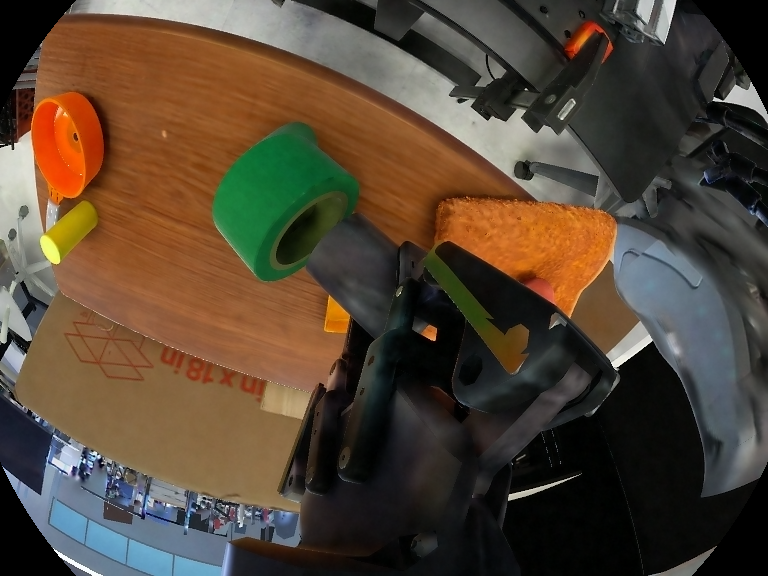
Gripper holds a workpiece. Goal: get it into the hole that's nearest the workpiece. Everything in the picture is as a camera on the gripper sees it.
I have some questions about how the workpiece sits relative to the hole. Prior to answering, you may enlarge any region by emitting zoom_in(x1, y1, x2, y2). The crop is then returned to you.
zoom_in(210, 100, 470, 360)
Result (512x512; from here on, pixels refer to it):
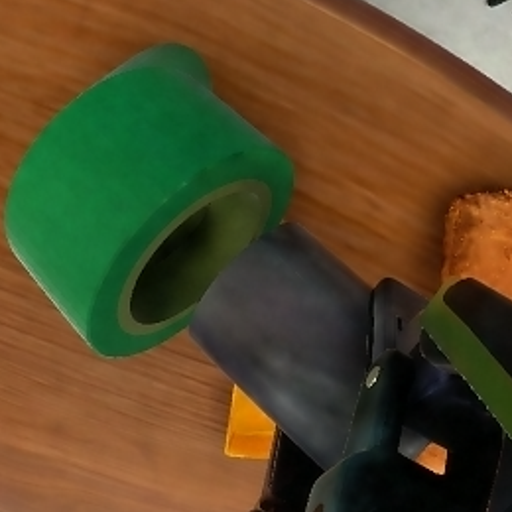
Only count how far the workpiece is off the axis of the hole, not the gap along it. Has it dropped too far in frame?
No
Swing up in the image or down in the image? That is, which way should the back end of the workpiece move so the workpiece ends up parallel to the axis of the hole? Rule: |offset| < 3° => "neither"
neither
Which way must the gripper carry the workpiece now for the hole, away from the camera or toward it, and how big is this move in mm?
Toward the camera, 3 mm.
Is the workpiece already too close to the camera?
No
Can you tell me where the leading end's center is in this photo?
[247, 283]
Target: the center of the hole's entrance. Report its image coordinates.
[198, 260]
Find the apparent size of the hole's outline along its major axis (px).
174 px
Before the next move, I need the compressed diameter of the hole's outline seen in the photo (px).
68 px
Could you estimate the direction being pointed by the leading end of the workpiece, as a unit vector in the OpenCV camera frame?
[-0.73, -0.68, 0.08]
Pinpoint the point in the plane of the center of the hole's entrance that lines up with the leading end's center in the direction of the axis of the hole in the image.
[213, 250]
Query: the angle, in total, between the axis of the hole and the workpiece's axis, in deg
1°
